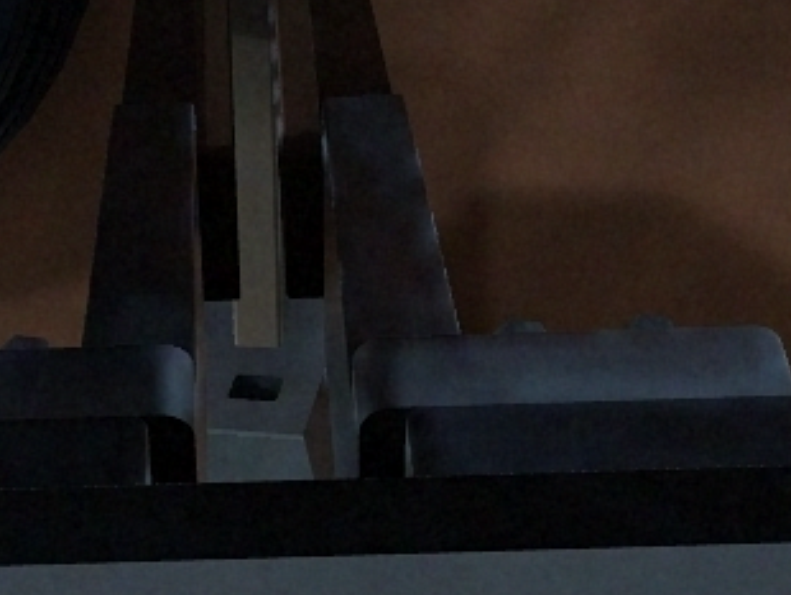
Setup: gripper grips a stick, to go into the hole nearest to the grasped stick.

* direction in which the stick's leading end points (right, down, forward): [0.04, 0.89, 0.46]
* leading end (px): (259, 338)
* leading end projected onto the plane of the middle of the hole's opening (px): (274, 399)
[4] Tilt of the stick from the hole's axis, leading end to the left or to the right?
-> left
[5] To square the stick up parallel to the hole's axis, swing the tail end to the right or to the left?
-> left
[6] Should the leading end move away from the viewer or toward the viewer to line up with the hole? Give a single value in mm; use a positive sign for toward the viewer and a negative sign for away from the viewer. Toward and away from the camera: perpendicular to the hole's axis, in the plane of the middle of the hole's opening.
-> -2.4
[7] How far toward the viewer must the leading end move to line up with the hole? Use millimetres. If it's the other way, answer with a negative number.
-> -2.4
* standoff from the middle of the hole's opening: 9.0 mm
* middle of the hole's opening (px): (255, 387)
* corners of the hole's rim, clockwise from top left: (235, 373), (284, 377), (276, 401), (226, 398)
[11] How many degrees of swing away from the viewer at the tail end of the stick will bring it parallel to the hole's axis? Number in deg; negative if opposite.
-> -4
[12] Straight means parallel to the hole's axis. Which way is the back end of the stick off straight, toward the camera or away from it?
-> Away from the camera, by 4°.
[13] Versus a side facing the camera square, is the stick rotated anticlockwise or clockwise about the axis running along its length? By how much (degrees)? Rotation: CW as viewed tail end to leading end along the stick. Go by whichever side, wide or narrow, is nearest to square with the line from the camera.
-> 7° clockwise
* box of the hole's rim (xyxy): [226, 373, 284, 401]
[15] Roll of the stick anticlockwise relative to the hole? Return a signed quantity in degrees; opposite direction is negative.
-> +10
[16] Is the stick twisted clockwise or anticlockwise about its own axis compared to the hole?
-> anticlockwise
